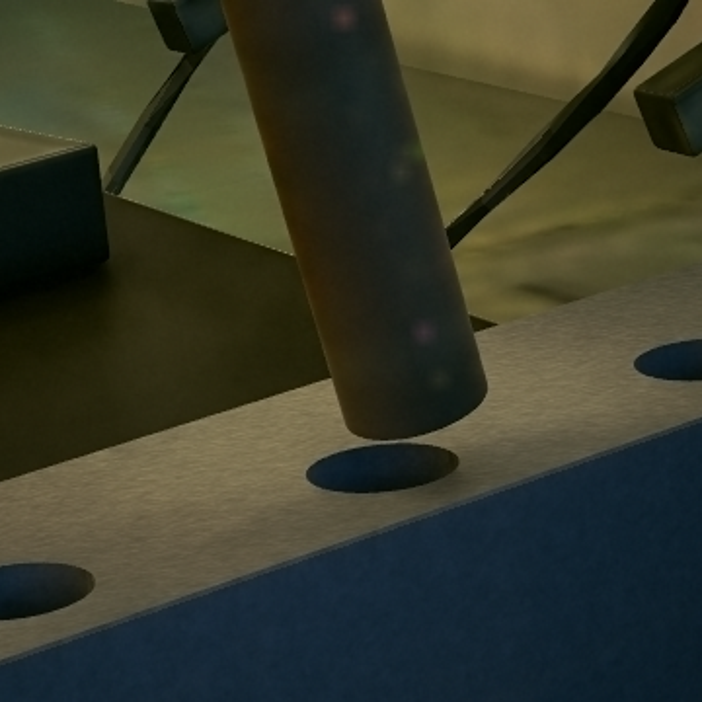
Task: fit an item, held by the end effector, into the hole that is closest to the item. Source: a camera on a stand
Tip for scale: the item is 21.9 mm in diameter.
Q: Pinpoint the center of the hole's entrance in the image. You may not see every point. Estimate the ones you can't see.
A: (382, 467)
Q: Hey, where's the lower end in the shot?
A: (416, 404)
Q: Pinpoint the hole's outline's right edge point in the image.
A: (459, 460)
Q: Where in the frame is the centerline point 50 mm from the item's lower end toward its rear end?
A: (329, 99)
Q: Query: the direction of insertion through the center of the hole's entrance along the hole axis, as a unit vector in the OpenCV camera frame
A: [0.10, 0.95, 0.28]
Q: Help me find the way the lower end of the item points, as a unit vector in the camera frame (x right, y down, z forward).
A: [0.27, 0.88, 0.40]
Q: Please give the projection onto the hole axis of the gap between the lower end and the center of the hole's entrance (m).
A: 0.0108 m
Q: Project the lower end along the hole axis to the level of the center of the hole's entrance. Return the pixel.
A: (423, 473)
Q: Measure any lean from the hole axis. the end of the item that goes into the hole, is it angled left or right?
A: right
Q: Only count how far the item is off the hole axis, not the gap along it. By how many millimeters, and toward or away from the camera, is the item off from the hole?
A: 4.8 mm toward the camera.
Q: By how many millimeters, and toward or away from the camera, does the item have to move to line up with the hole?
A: 4.8 mm away from the camera.
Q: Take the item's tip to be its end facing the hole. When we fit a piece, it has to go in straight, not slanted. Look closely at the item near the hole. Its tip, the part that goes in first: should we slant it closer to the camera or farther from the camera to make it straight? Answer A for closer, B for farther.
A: A
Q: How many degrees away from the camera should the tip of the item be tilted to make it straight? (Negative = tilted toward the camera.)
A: -8°
